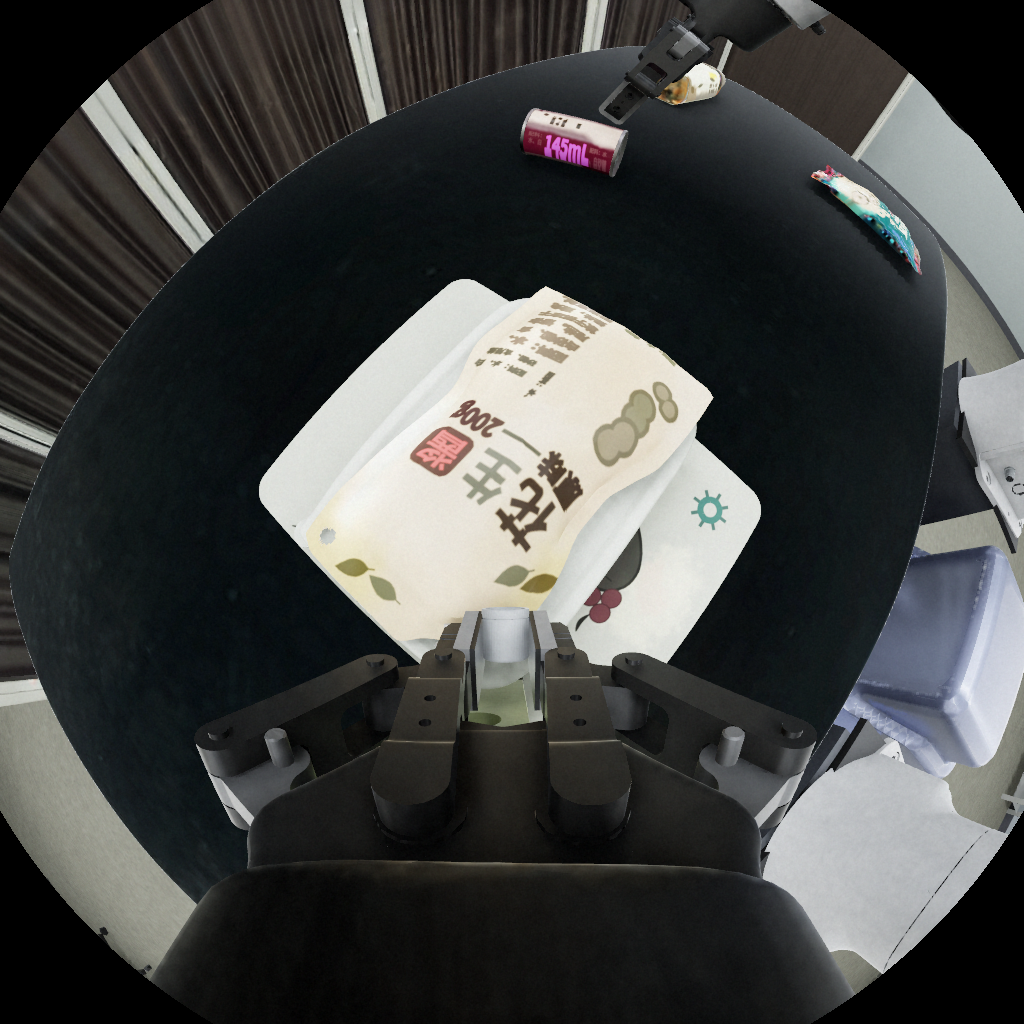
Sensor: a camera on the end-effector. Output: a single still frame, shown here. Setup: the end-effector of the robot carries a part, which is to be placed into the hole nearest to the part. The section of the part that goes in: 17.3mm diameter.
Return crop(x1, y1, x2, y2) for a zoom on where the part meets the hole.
crop(390, 600, 580, 790)
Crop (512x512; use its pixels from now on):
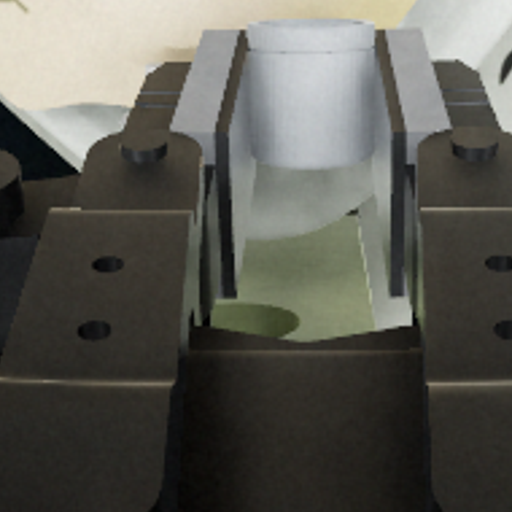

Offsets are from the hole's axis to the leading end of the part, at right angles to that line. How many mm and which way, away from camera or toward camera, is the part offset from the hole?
4.0 mm toward the camera.

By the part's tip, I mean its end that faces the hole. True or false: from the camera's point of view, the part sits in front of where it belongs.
True
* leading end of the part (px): (312, 158)
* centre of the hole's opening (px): (236, 321)
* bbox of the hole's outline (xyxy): [173, 303, 300, 342]
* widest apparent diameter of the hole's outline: 128 px
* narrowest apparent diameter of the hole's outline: 40 px
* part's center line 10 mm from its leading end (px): (311, 87)
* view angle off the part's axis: 79°
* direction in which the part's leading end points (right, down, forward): [0.01, 0.99, -0.16]

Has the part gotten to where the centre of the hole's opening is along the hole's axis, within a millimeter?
no
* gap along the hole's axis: 25.2 mm
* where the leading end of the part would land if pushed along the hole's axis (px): (314, 330)
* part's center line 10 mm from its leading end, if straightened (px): (311, 87)
